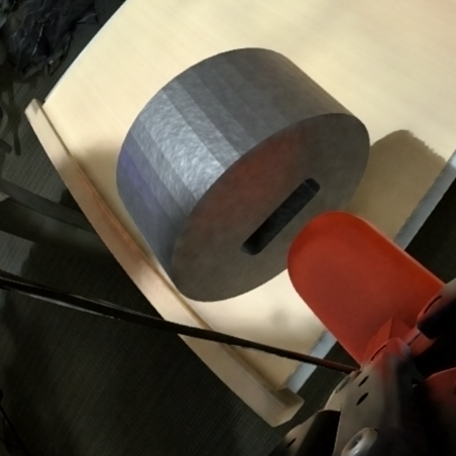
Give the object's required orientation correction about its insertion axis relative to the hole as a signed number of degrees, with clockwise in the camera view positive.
8°
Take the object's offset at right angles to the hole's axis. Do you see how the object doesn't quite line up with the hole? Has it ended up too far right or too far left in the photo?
It's ended up too far right.
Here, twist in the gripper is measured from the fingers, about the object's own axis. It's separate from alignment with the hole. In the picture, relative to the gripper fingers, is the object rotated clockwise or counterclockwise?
It's rotated counterclockwise.
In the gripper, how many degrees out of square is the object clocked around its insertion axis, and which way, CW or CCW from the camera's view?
2° CCW
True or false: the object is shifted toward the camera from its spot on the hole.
True
